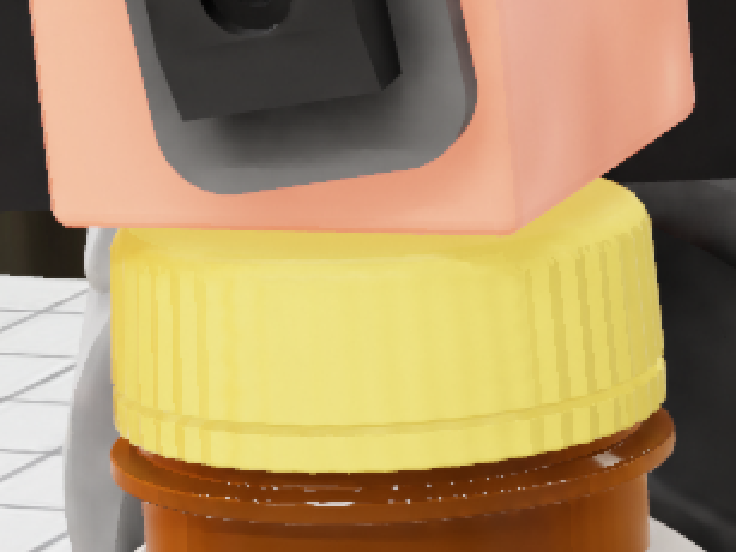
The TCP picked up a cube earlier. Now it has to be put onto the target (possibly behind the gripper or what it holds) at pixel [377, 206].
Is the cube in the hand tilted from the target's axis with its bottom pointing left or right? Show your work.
Bottom at (380, 172)
10 mm back along its center line: (367, 35)
If it were straight, that would be at (371, 33)
The difference has a component of 4.7 px left
At about 14.15 px/mm, that's 4.7 / 14.15 = 0.3 mm
Its upper end leans asin(0.3 / 10) = 2° that way, so its bottom points right
Final answer: right
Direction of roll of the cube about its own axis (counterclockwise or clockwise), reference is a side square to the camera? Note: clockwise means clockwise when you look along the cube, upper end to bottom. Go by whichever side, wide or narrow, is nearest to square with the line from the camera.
clockwise
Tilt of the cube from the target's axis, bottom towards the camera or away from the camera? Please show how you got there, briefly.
If it were straight, the cube would be seen about 80° from end-on
It's seen about 77° from end-on
Its upper end leans 80 - 77 = 3° towards the camera, so its bottom points away from the camera
Final answer: away
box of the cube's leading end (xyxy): [46, 111, 702, 241]
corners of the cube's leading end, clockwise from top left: (46, 230), (260, 111), (702, 115), (516, 241)
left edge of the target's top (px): (113, 221)
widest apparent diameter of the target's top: 526 px
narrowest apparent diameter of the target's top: 99 px
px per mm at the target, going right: 14.1
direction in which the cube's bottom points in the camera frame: [0.11, 0.98, 0.19]
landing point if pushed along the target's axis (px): (382, 204)
